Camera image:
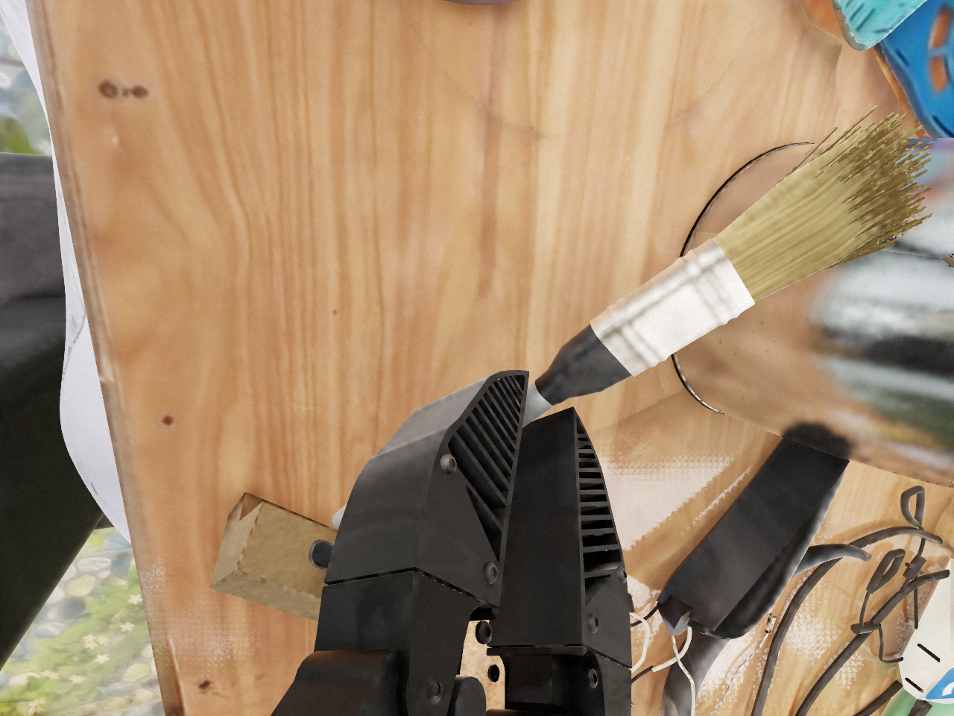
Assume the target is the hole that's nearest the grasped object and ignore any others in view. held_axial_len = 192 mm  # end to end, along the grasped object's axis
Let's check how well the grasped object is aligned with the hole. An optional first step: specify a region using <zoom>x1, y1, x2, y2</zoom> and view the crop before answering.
<zoom>250, 440, 380, 570</zoom>
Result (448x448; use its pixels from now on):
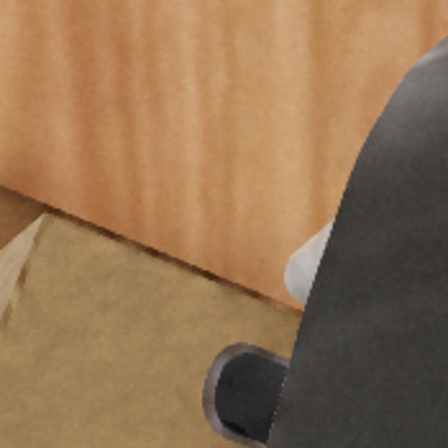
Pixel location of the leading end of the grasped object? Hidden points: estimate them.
[320, 284]
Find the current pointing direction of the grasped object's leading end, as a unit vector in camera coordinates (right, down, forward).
[-0.74, 0.54, 0.39]
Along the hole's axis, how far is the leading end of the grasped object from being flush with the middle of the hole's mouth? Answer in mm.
16 mm
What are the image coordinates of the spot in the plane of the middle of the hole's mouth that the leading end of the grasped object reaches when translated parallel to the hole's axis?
[243, 335]
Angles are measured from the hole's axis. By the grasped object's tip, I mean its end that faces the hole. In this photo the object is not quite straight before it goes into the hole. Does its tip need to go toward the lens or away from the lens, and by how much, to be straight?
Away from the lens, 6.5°
